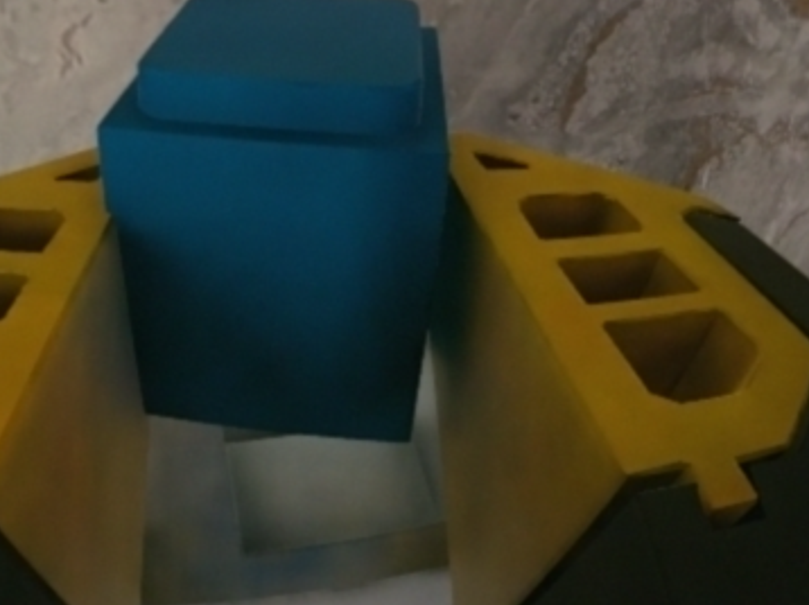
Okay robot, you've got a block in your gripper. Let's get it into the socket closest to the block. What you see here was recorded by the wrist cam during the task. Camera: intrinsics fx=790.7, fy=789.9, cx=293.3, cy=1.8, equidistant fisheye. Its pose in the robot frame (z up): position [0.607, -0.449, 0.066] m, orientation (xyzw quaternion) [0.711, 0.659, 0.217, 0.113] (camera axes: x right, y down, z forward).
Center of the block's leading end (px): [288, 342]
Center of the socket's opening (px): [342, 437]
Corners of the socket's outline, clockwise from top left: [214, 362], [422, 335], [487, 511], [240, 554]
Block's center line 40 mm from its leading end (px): [291, 54]
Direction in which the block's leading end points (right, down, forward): [-0.01, 0.95, 0.32]
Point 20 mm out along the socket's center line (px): [350, 358]
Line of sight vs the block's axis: 46.8°
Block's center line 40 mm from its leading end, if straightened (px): [289, 81]
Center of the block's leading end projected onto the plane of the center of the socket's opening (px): [287, 432]
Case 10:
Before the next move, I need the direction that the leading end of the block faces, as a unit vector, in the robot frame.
[0.99, -0.07, 0.14]
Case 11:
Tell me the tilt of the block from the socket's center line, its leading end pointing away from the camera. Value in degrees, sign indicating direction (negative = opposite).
-8.3
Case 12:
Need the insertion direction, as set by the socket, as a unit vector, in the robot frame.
[1.00, -0.05, 0.00]
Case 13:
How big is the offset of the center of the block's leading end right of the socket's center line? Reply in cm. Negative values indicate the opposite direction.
-0.8
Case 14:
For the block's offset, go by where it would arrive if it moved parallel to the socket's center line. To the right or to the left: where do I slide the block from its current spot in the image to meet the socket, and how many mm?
To the right, 8 mm
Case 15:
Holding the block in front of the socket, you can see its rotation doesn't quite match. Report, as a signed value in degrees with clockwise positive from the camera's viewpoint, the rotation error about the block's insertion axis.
+17.1 degrees
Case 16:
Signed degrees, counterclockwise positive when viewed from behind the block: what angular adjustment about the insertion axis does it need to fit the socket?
+17.1
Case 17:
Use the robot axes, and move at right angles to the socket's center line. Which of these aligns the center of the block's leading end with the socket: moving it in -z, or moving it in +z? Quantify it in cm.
+z, 0.2 cm
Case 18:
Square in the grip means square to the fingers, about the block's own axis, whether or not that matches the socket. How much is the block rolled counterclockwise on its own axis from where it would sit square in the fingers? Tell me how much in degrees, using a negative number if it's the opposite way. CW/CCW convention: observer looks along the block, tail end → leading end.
-8.4
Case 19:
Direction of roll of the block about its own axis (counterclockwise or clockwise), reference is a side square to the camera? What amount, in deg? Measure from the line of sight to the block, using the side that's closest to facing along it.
Clockwise, 7.4°
